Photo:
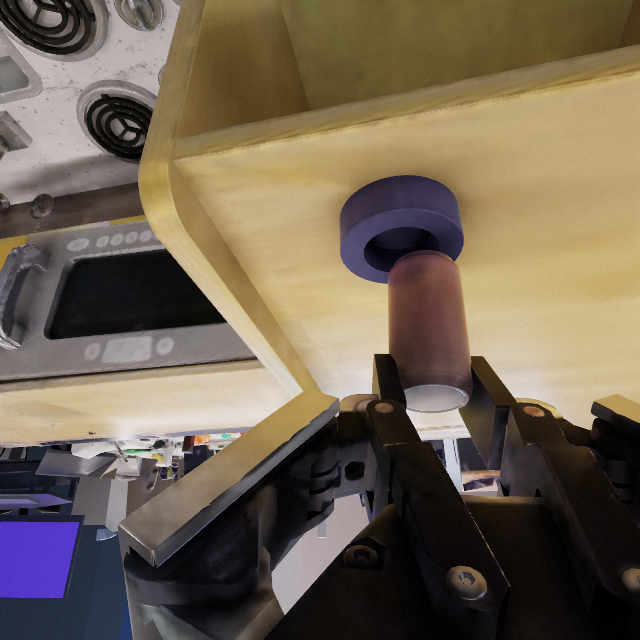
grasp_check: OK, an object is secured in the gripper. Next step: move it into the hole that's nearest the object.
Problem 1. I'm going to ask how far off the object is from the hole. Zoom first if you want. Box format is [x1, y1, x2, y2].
[280, 190, 580, 490]
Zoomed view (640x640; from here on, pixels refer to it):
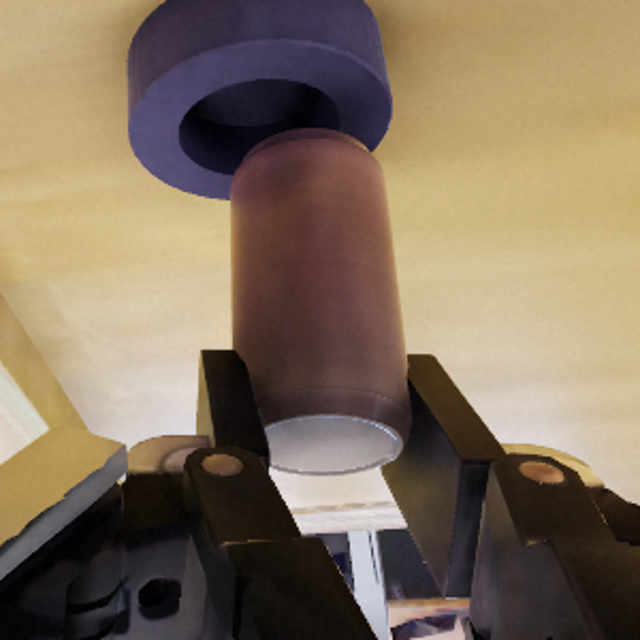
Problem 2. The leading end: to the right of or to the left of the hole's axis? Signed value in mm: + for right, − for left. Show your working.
Leading end at (305, 171), hole at (258, 131)
Gap along the axis ≈ 4.2 mm
Pushed straight in, it lands at (303, 152)
Its miss has a component of 42.0 px right
Scale that way ≈ 5.64 px/mm
Offset = 42.0 / 5.64 = 7.4 mm
=> +7.4
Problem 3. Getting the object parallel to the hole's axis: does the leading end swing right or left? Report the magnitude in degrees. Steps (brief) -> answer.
Leading end at (305, 171)
50 mm back along its center line: (321, 422)
If it were straight, that would be at (337, 432)
The difference has a component of 14.9 px left
At about 6.54 px/mm, that's 14.9 / 6.54 = 2.3 mm
Its tail end leans asin(2.3 / 50) = 3° that way, so its leading end points right
=> 3° left
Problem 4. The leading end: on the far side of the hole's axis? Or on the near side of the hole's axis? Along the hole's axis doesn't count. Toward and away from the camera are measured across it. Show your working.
Leading end at (305, 171), hole at (258, 131)
Gap along the axis ≈ 4.2 mm
Pushed straight in, it lands at (303, 152)
Its miss has a component of 27.2 px to the far side
Scale that way ≈ 3.23 px/mm
Offset = 27.2 / 3.23 = 8.4 mm
=> Far side
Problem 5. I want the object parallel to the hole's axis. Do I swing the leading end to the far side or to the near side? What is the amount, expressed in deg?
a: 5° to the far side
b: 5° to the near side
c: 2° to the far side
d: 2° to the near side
b
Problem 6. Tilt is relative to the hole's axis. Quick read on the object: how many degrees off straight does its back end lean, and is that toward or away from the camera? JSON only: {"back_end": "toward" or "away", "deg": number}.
{"back_end": "toward", "deg": 5}
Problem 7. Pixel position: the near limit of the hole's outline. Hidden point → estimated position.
(251, 80)
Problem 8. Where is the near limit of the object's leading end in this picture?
(302, 126)
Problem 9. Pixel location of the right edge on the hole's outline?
(340, 119)
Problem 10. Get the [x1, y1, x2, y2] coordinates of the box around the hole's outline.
[178, 79, 340, 176]
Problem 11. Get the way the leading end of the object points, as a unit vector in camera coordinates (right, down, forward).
[0.07, -0.84, 0.54]
